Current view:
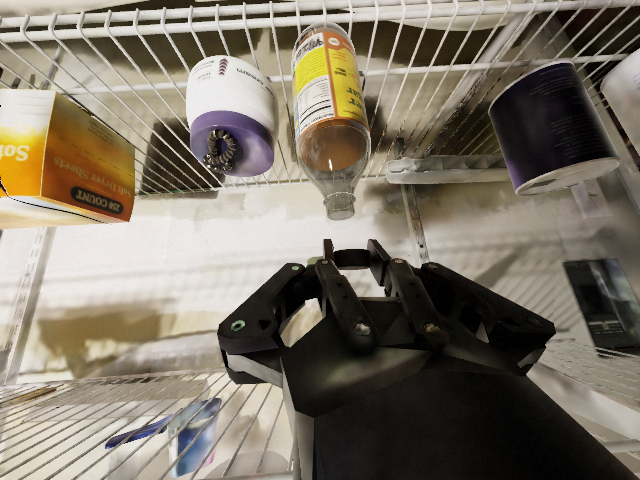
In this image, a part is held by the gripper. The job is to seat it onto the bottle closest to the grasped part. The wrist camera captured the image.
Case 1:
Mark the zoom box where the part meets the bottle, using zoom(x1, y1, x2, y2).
zoom(280, 190, 390, 300)
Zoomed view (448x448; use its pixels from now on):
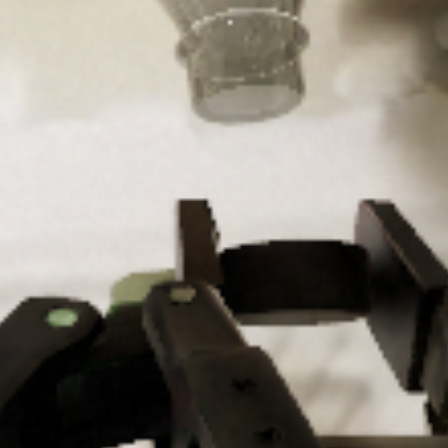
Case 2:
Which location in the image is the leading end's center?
x=290, y=254
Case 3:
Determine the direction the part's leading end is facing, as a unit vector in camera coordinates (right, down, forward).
[-0.01, -0.97, 0.25]
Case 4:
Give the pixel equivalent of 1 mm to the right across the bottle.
4.7
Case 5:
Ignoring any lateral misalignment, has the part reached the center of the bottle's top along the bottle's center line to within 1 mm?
No
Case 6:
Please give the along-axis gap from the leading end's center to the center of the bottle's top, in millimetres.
33.3
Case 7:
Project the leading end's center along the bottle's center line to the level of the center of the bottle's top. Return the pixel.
x=272, y=96
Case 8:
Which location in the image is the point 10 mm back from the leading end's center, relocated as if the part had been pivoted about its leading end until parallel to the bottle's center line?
x=295, y=304
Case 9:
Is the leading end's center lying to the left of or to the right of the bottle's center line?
Right
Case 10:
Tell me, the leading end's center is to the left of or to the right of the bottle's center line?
Right
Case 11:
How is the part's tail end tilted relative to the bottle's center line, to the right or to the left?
Left
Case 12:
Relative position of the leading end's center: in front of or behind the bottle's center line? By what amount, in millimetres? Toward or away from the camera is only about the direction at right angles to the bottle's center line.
Hard to tell from this view: somewhere between 8.0 mm in front and 3.0 mm behind. I'd look again from closer, or from another side.
